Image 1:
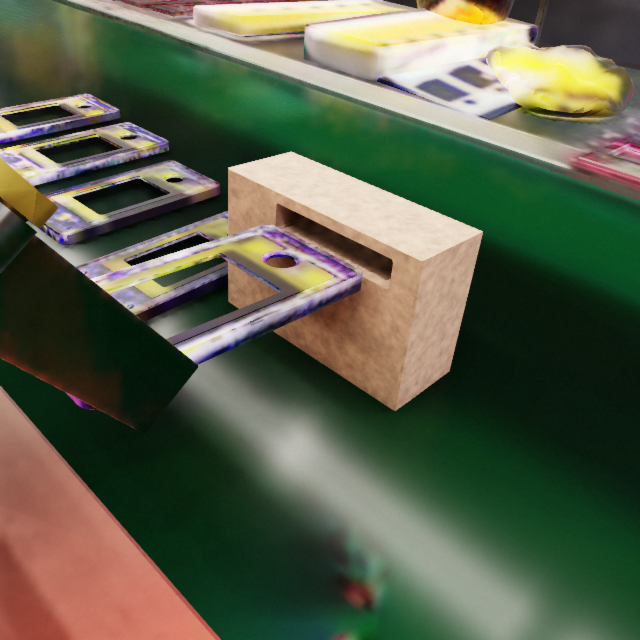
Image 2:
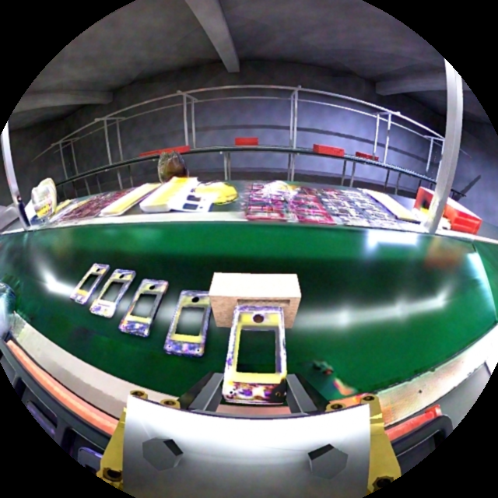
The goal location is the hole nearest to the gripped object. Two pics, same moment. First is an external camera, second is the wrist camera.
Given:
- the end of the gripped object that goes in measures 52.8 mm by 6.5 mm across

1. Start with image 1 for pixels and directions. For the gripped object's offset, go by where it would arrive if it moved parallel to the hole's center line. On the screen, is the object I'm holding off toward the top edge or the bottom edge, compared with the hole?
bottom
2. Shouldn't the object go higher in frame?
Yes
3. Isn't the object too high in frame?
No
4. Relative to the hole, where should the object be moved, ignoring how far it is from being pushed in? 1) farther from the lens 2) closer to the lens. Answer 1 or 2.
2
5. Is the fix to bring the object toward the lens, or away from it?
Toward the lens, 7.1 mm.
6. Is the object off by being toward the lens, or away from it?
Away from the lens, 7.1 mm.
